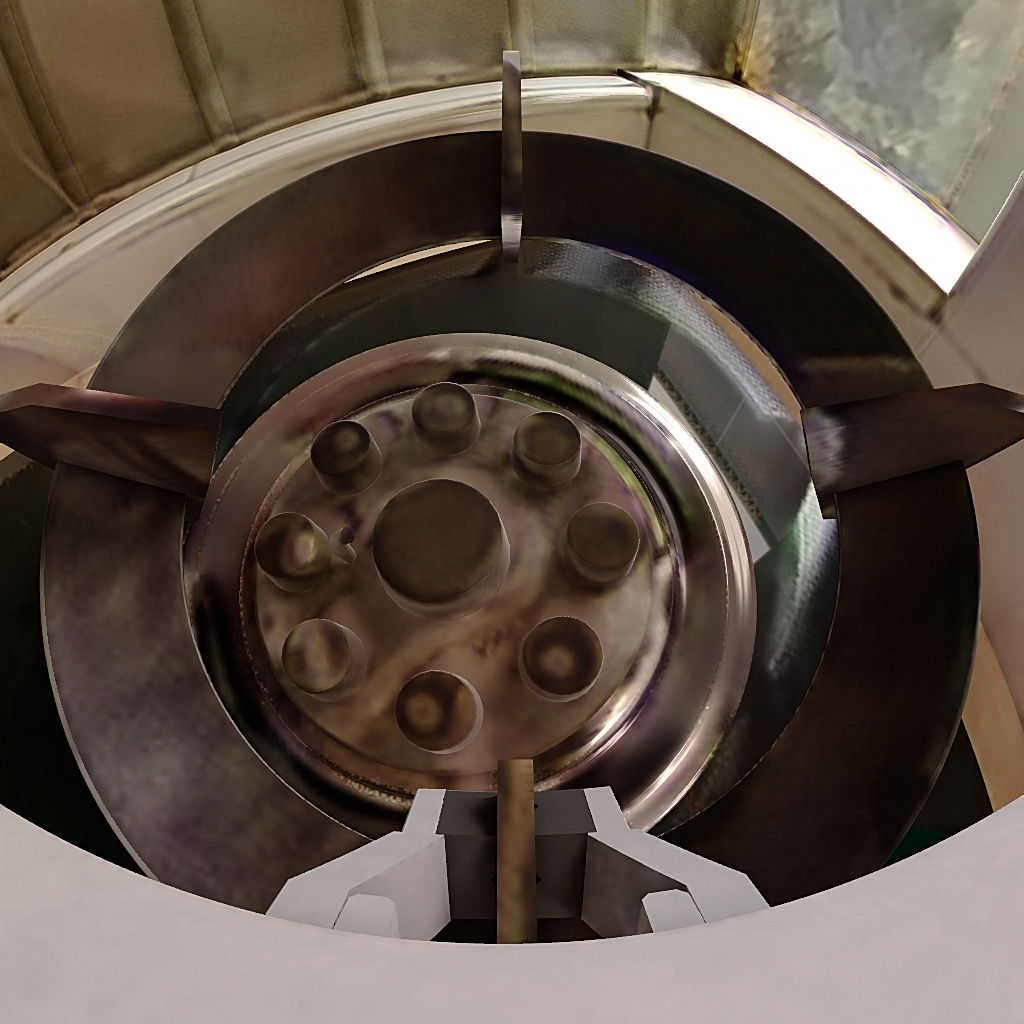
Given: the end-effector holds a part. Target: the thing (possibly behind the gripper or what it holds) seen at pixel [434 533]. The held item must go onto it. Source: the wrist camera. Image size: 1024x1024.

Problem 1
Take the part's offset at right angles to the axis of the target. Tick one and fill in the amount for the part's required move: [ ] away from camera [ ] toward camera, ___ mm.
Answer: Away from camera, 5.0 mm

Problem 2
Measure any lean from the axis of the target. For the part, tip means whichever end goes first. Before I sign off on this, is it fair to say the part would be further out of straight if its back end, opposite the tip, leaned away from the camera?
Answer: No

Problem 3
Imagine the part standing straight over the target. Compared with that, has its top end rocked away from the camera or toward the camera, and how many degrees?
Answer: Toward the camera, 6 degrees.

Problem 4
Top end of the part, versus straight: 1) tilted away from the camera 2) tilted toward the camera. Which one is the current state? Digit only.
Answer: 2

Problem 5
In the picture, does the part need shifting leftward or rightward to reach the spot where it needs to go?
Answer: It needs shifting leftward.

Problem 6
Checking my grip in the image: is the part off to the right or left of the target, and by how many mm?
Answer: Right, 23.2 mm

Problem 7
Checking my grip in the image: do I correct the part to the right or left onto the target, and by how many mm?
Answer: Left, 23.2 mm
